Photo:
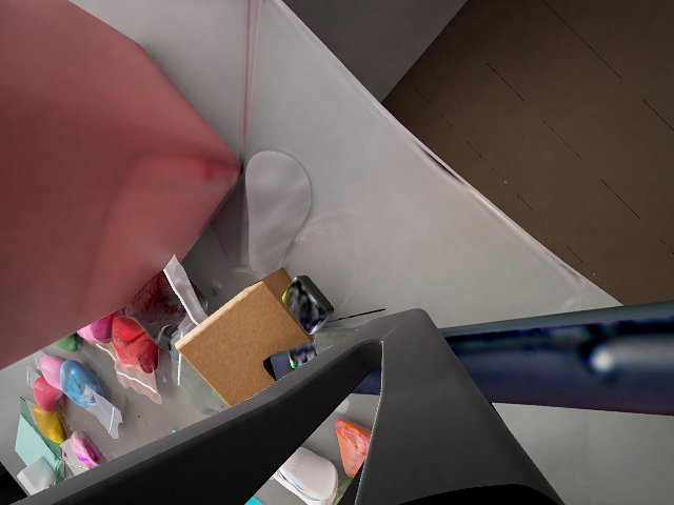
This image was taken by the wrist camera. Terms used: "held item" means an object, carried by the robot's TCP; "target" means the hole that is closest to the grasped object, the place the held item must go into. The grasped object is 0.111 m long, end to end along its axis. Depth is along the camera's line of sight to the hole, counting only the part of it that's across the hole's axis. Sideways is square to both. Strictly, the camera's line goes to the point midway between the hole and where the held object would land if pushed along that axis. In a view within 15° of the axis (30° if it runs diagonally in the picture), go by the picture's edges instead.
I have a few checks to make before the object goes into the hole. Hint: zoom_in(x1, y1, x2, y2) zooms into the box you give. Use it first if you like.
zoom_in(220, 330, 330, 440)
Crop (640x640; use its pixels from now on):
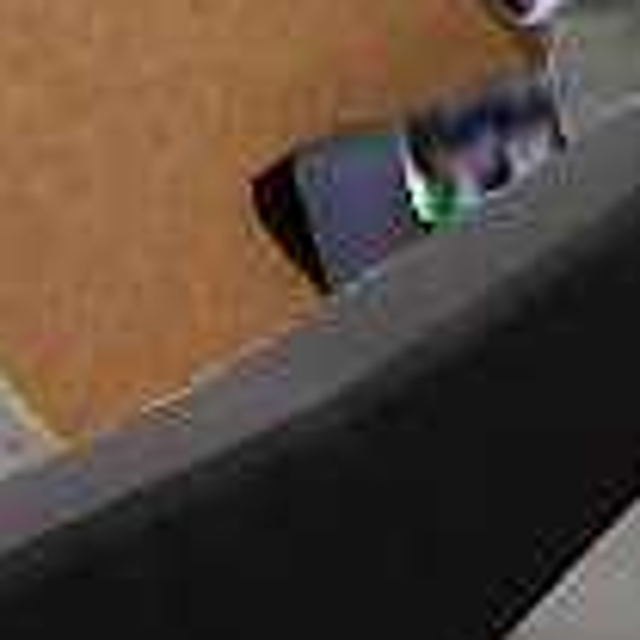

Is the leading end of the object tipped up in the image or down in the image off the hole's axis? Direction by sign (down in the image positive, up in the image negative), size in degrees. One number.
10

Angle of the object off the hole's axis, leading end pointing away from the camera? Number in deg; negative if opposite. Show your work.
Leading end at [345, 230]
10 mm back along its center line: [421, 230]
If it were straight, that would be at [399, 252]
The difference has a component of 13.1 px away from the camera
At about 13.74 px/mm, that's 13.1 / 13.74 = 1.0 mm
Its back end leans asin(1.0 / 10) = 6° that way, so its leading end points toward the camera
Answer: -6

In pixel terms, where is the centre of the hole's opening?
[340, 237]

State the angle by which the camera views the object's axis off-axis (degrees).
30 deg

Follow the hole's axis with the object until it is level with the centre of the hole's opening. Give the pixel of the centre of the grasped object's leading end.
[337, 227]
